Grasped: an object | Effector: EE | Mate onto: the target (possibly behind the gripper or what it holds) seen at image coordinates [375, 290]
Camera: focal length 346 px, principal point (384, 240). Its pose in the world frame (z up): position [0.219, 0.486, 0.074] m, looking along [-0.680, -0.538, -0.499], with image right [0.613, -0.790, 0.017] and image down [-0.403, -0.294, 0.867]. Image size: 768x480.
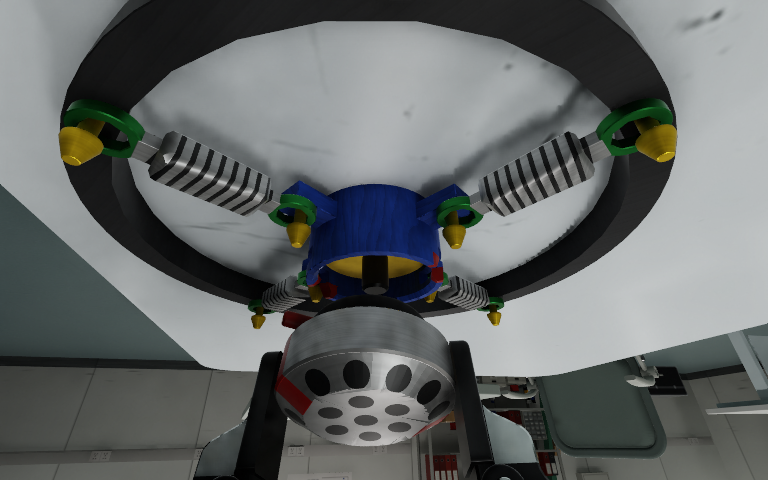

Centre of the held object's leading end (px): (368, 332)
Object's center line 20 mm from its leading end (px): (367, 377)
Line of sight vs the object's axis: 54 degrees
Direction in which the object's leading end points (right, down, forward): [-0.01, -0.62, 0.78]
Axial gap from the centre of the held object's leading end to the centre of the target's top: 18 mm
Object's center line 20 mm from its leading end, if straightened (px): (368, 384)
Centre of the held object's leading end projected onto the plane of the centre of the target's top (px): (369, 290)
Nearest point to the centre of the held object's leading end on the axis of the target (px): (375, 332)

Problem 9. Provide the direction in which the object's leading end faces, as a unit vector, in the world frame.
[-0.28, -0.23, -0.93]

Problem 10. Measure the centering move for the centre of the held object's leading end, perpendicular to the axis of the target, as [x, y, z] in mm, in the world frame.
[1.4, -2.3, 0.0]

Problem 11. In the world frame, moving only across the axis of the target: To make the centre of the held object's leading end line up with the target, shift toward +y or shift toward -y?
-y

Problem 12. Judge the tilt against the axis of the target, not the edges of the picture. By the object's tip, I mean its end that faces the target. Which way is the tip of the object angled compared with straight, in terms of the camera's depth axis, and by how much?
Away from the camera, 21°

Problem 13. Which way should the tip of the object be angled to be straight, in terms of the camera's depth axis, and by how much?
Toward the camera, 21°

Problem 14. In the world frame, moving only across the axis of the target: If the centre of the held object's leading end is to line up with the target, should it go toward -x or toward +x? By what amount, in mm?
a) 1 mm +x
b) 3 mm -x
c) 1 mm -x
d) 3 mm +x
a
